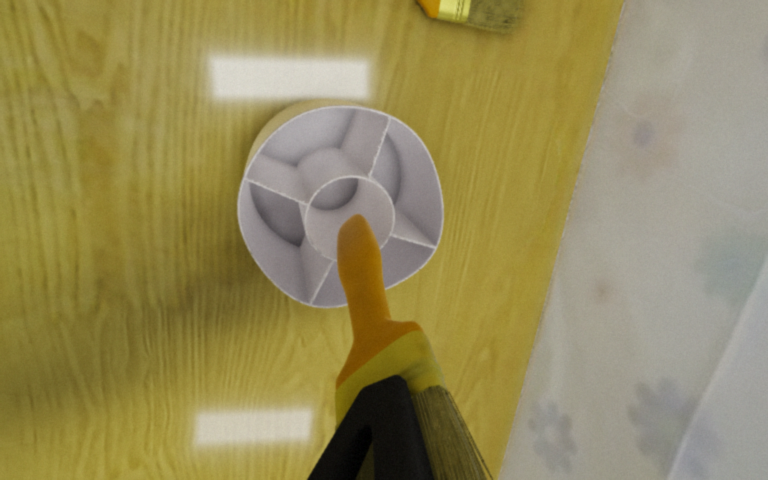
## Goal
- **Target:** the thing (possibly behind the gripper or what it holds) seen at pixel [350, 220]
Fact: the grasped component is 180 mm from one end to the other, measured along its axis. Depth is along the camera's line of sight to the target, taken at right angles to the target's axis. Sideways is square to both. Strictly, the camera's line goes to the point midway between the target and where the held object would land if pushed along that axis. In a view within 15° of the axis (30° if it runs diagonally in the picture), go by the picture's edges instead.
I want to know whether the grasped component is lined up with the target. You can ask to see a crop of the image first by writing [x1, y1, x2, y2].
[230, 140, 400, 310]
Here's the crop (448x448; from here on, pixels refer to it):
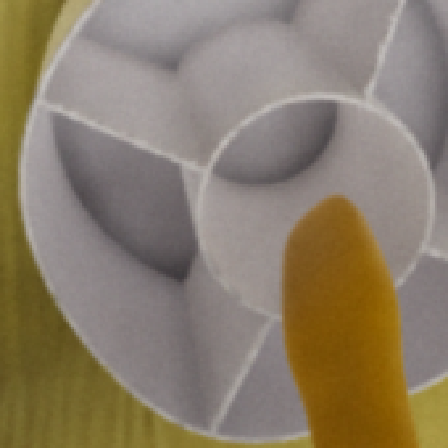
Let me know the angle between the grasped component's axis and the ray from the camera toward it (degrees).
24.2
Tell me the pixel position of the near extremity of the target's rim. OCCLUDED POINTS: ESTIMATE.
(262, 114)
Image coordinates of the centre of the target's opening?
(318, 212)
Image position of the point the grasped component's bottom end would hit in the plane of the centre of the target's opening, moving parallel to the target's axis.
(317, 211)
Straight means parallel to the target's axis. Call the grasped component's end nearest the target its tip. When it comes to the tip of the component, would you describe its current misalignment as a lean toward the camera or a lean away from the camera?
Toward
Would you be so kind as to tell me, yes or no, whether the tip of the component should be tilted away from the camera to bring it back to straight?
Yes
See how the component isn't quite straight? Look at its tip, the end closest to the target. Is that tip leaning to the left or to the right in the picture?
Right
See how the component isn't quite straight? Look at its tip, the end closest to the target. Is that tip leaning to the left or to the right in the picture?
Right
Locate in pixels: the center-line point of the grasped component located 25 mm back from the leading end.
(329, 268)
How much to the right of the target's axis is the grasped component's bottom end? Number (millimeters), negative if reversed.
-0.1
